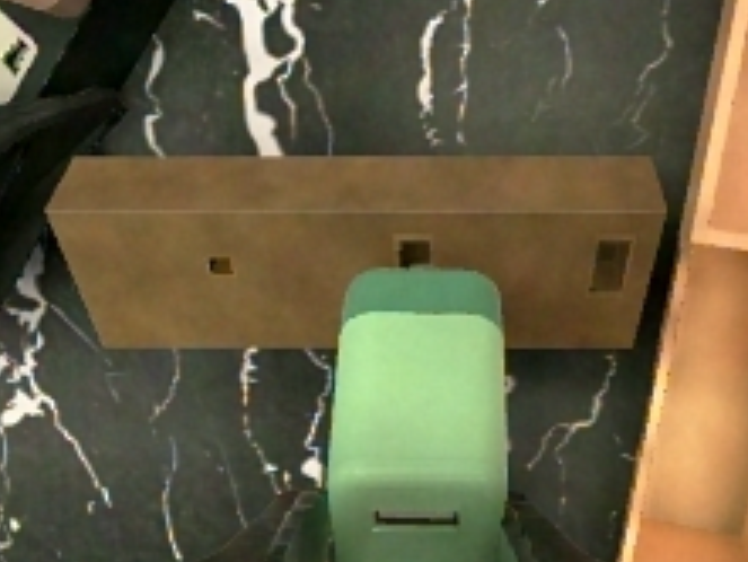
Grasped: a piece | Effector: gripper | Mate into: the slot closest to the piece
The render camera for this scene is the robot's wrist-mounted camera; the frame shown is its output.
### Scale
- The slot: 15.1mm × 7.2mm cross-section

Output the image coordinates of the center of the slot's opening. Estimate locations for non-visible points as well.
[414, 267]
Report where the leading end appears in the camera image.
[423, 291]
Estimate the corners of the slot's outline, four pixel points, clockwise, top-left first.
[397, 240], [429, 240], [430, 291], [399, 291]
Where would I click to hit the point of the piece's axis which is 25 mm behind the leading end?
[421, 380]
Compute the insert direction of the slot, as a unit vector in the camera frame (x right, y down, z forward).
[0.02, -0.73, 0.69]
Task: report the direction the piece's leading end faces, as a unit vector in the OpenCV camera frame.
[0.02, -0.71, 0.70]
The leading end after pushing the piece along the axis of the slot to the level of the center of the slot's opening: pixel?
[424, 235]
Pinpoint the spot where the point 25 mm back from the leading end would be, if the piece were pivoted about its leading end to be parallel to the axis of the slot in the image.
[421, 382]
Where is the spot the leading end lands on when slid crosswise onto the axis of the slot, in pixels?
[412, 322]
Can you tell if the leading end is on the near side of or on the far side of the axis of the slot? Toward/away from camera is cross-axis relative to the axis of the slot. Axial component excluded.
Near side
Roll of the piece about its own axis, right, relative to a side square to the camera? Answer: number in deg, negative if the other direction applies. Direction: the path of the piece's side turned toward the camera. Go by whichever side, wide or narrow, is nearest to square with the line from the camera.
0
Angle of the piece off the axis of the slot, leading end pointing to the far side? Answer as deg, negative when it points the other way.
1
